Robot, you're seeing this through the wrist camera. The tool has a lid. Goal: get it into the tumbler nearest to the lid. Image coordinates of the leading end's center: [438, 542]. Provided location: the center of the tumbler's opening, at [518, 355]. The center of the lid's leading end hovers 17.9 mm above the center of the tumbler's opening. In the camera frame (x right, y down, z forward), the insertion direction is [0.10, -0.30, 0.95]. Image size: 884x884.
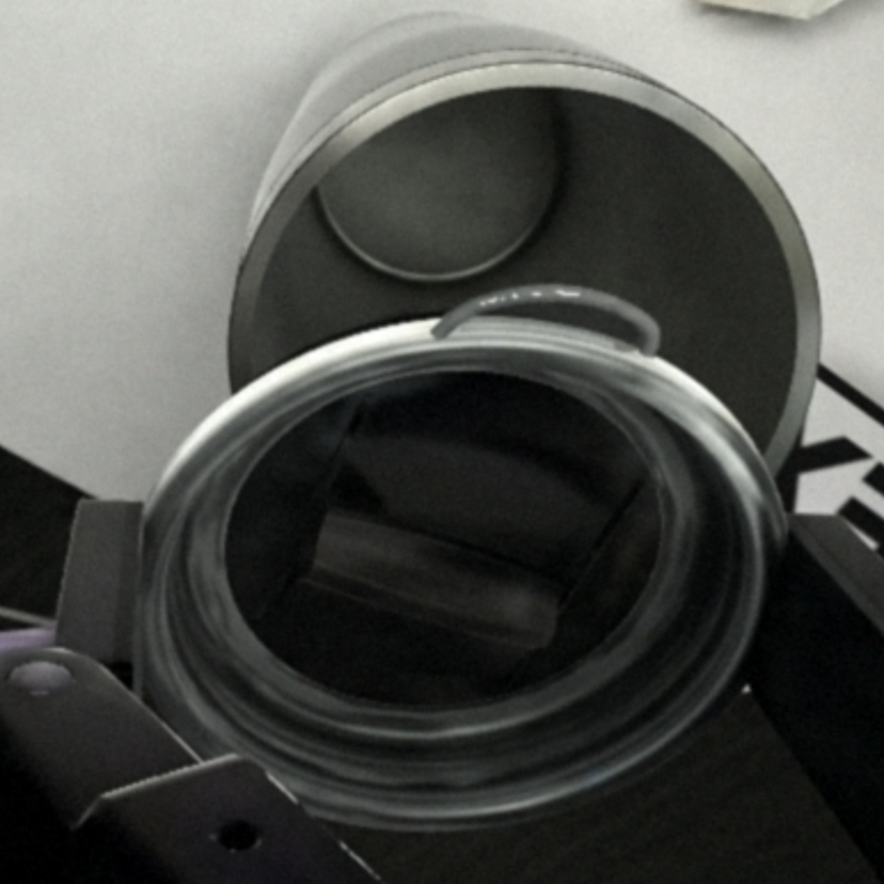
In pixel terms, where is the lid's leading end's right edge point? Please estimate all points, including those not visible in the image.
[724, 473]
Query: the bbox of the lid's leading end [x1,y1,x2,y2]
[159, 302, 724, 739]
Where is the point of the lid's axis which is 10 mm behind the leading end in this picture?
[451, 602]
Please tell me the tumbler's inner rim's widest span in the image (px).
549
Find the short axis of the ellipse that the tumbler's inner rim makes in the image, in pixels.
506
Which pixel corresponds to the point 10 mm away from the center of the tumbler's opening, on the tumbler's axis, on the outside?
[529, 381]
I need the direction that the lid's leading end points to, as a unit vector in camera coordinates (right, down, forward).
[0.02, -0.54, 0.84]
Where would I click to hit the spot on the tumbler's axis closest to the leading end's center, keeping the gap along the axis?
[538, 404]
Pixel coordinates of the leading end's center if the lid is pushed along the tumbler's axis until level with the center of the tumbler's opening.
[428, 483]
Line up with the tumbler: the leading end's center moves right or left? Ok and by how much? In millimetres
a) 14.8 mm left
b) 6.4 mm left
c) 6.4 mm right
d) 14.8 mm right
d
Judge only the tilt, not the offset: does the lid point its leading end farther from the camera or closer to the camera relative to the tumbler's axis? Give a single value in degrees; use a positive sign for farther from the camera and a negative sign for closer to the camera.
-16
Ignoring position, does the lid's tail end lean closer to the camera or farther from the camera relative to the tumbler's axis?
Farther
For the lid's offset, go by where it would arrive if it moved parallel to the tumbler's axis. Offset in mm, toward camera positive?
-13.2 mm
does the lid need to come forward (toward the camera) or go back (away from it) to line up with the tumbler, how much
forward, 13.2 mm
